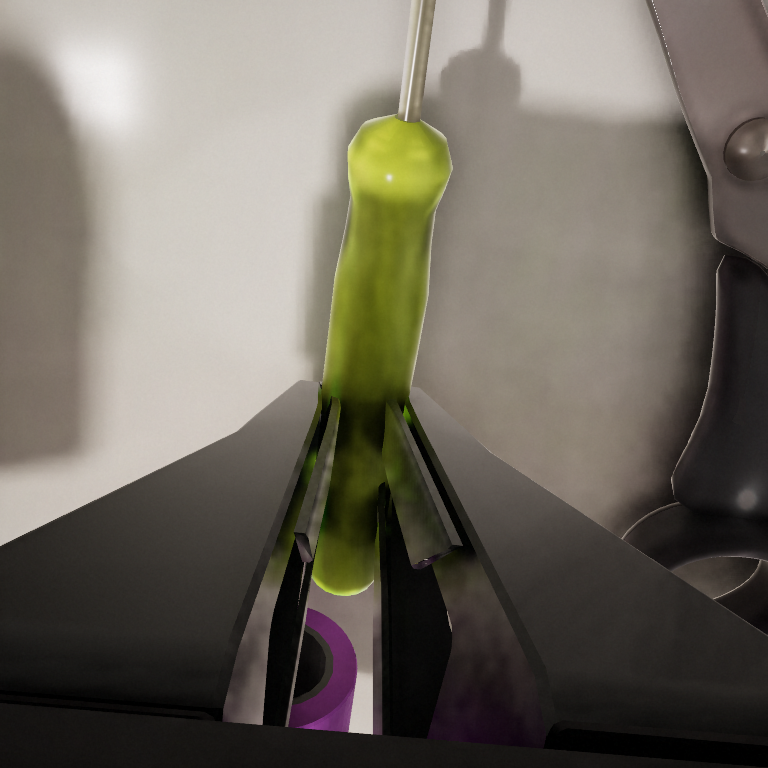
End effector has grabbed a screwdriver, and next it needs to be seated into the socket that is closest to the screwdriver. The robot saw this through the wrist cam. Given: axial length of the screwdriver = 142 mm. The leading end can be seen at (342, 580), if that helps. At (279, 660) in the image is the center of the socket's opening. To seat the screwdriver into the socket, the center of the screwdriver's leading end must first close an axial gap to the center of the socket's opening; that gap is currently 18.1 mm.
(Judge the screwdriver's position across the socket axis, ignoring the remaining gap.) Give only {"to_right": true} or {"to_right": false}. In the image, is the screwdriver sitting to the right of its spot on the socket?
{"to_right": true}
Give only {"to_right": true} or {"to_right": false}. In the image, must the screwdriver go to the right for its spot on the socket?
{"to_right": false}
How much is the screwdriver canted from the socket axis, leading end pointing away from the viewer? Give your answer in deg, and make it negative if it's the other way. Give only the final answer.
0.4
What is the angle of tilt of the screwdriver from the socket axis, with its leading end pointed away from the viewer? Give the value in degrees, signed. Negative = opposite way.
0.4
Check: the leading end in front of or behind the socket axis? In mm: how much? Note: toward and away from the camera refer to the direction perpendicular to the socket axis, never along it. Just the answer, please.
1.8 mm behind
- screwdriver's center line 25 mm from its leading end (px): (357, 458)
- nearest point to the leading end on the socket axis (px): (284, 583)
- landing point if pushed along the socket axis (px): (332, 656)
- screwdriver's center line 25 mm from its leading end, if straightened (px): (357, 457)
